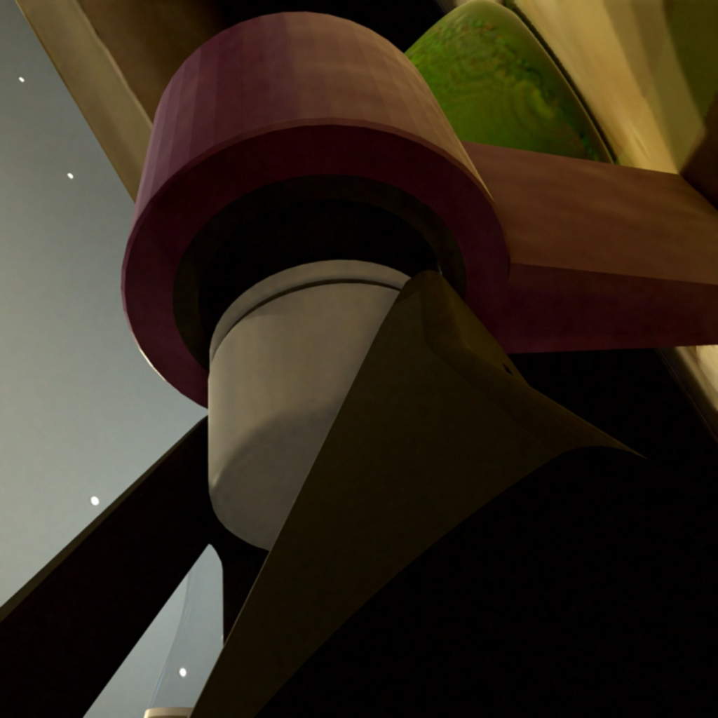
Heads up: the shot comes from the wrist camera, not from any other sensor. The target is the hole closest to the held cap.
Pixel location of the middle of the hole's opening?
(323, 308)
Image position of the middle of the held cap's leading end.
(329, 352)
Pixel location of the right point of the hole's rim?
(443, 290)
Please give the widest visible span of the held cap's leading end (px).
236 px
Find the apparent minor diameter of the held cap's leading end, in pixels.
163 px
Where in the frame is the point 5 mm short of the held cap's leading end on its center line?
(334, 380)
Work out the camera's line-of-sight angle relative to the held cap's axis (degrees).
46.7 degrees
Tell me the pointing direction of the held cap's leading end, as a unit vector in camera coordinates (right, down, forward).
[-0.16, -0.72, 0.67]
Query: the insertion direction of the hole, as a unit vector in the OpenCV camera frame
[-0.14, -0.69, 0.71]
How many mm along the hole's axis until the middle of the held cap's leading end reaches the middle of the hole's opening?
3.5 mm
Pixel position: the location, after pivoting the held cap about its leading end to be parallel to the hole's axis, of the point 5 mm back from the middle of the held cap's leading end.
(333, 379)
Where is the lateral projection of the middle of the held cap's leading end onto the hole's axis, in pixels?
(326, 326)
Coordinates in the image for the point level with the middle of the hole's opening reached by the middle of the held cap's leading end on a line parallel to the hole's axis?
(326, 334)
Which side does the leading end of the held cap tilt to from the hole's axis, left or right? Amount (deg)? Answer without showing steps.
left, 1.1 degrees
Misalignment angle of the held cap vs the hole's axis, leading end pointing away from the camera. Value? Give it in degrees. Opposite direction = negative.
-3.2
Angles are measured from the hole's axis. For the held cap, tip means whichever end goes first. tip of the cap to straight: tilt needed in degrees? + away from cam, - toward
+3.2°
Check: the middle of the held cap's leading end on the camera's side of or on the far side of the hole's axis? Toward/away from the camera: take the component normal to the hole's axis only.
far side
